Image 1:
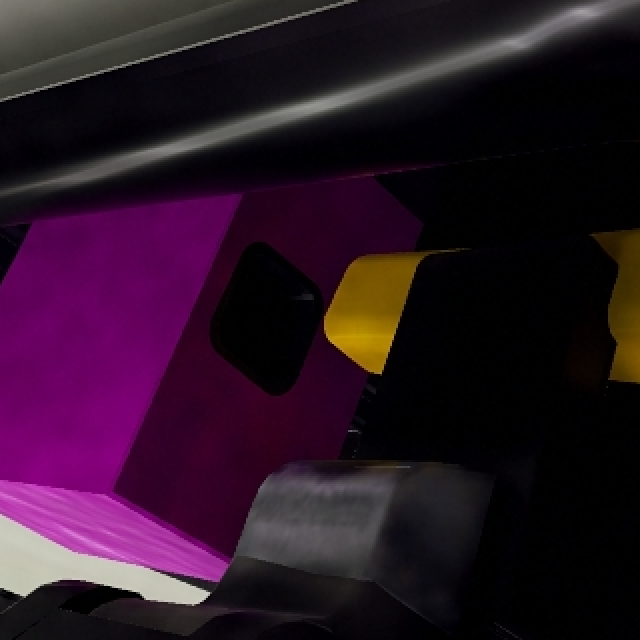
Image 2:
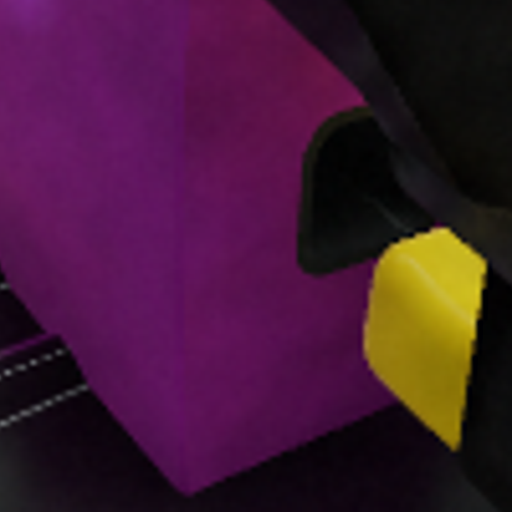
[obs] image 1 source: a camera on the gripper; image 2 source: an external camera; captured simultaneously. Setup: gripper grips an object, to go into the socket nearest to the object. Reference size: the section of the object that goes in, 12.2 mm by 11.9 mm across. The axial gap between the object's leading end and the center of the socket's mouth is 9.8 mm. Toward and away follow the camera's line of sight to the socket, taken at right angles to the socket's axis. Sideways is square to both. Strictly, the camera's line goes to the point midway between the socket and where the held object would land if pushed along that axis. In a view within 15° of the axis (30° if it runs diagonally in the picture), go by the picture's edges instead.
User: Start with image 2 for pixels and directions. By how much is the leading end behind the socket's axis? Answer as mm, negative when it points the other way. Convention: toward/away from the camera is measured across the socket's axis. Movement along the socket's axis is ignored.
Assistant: -1.0
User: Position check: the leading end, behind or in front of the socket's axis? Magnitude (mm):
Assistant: In front, 1.0 mm
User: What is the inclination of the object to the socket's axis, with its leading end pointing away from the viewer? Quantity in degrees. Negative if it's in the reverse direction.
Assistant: 0
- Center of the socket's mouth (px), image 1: [269, 318]
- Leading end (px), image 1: [352, 317]
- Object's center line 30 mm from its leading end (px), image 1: [567, 309]
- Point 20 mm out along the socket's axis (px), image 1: [392, 315]
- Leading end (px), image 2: [408, 277]
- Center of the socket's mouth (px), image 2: [375, 182]
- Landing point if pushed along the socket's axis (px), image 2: [337, 216]
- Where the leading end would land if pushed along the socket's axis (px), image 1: [295, 318]
